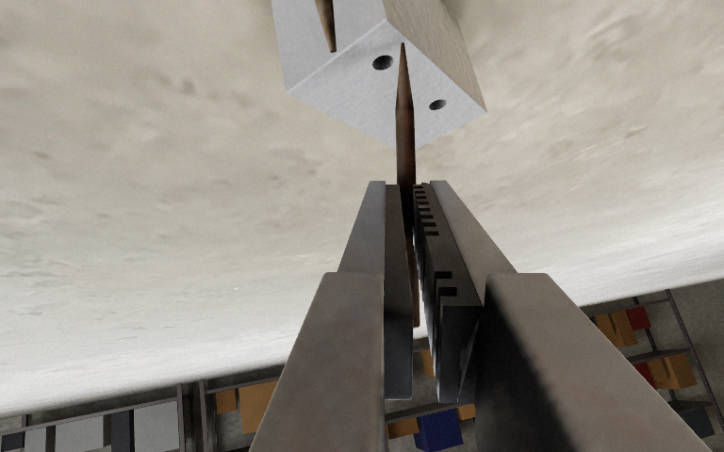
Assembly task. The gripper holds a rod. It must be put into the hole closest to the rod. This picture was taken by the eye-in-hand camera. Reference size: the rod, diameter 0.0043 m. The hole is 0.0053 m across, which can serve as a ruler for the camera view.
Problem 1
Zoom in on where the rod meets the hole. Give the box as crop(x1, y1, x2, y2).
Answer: crop(290, 0, 530, 240)
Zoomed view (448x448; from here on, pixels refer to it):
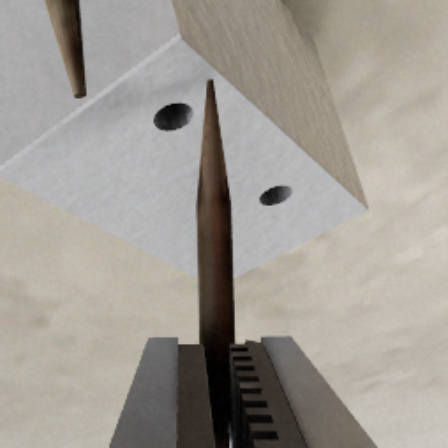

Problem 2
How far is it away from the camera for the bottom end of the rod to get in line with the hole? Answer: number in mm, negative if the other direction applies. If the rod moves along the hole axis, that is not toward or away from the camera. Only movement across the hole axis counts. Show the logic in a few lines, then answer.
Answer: Leading end at [210, 80], hole at [173, 117]
Gap along the axis ≈ 0.4 mm
Pushed straight in, it lands at [209, 78]
Its miss has a component of 26.0 px nearer to the camera
Scale that way ≈ 5.16 px/mm
Offset = 26.0 / 5.16 = 5.0 mm
Answer: 5.0

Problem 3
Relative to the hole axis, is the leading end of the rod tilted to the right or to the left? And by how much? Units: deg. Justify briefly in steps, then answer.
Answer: Leading end at [210, 80]
30 mm back along its center line: [216, 317]
If it were straight, that would be at [268, 293]
The difference has a component of 56.3 px to the left
At about 8.65 px/mm, that's 56.3 / 8.65 = 6.5 mm
Its back end leans asin(6.5 / 30) = 13° that way, so its leading end points to the right
Answer: Right, 13°

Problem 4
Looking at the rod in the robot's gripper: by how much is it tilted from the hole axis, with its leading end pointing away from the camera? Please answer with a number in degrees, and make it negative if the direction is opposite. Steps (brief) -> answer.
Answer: If it were straight, the rod would be seen about 51° from end-on
It's seen about 62° from end-on
Its back end leans 62 - 51 = 11° further from the camera, so its leading end points nearer to the camera
Answer: -11
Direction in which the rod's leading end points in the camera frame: [-0.02, -1.00, 0.08]
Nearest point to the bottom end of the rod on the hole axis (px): [174, 119]
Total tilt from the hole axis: 17°
